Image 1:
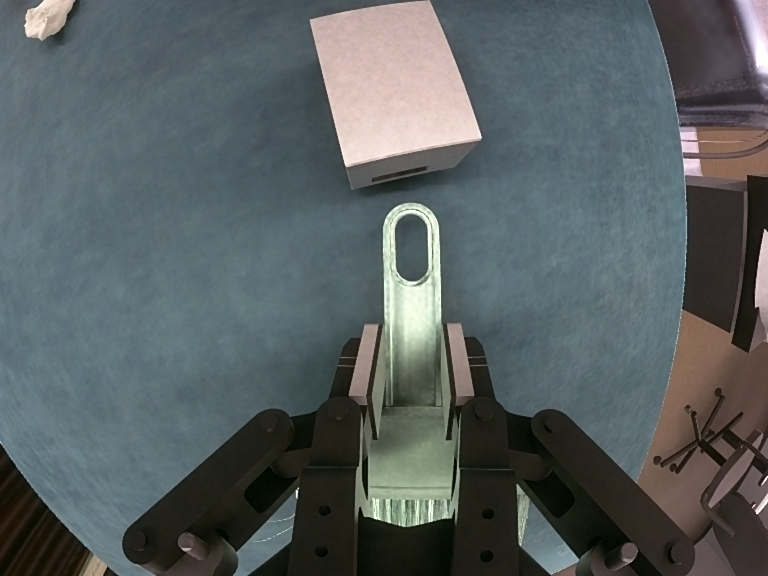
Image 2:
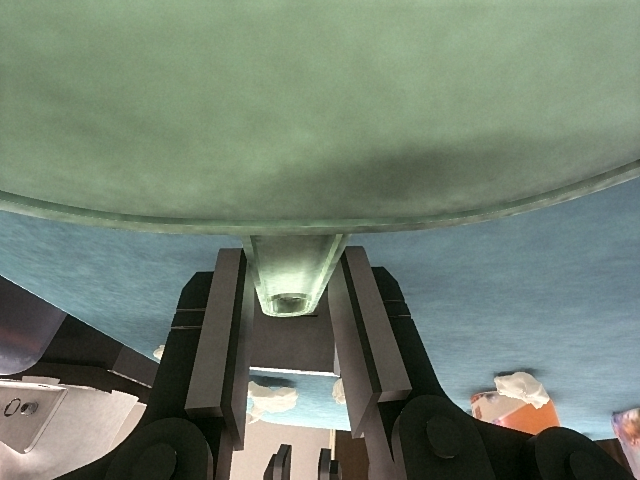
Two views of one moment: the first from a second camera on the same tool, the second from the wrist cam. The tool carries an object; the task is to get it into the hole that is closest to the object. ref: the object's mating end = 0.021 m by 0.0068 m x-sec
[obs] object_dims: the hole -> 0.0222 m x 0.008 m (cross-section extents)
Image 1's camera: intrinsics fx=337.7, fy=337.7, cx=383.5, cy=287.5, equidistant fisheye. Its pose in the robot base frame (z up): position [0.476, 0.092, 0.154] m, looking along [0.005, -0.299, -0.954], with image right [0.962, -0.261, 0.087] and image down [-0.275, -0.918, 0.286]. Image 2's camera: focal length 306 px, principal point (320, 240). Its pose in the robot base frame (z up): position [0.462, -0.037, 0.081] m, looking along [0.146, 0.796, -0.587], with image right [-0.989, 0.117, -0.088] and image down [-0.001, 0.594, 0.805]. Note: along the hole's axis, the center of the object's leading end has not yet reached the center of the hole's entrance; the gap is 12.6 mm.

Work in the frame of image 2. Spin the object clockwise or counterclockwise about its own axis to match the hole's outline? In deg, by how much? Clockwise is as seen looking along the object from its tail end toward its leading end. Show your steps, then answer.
Across its leading end, its midline runs from (275, 309) to (300, 308)
Matched to the hole, that would run from (275, 307) to (300, 310)
So it's rolled about 8° counterclockwise
Answer: Clockwise, 8°
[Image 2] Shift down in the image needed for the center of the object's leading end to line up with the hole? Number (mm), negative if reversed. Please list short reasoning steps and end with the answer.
Leading end at (288, 308), hole at (295, 307)
Gap along the axis ≈ 12.6 mm
Pushed straight in, it lands at (293, 314)
Its miss has a component of 7.6 px down in the image
Scale that way ≈ 2.18 px/mm
Offset = 7.6 / 2.18 = 3.5 mm
Answer: -3.5
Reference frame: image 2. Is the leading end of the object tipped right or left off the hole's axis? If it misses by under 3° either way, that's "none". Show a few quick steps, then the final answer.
Leading end at (288, 308)
50 mm back along its center line: (292, 267)
If it were straight, that would be at (252, 269)
The difference has a component of 38.7 px right
At about 3.57 px/mm, that's 38.7 / 3.57 = 10.8 mm
Its tail end leans asin(10.8 / 50) = 12° that way, so its leading end points left
Answer: Left
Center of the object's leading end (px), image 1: (410, 203)
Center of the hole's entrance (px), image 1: (400, 173)
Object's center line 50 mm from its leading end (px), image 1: (413, 336)
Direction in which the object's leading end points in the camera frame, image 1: [-0.03, -0.99, -0.12]
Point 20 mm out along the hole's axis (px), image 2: (286, 296)
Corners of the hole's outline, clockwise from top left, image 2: (272, 297), (319, 299), (318, 317), (270, 314)
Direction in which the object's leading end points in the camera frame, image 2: [-0.12, 0.43, 0.90]
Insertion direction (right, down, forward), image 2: [0.10, 0.42, 0.90]
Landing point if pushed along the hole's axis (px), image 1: (401, 171)
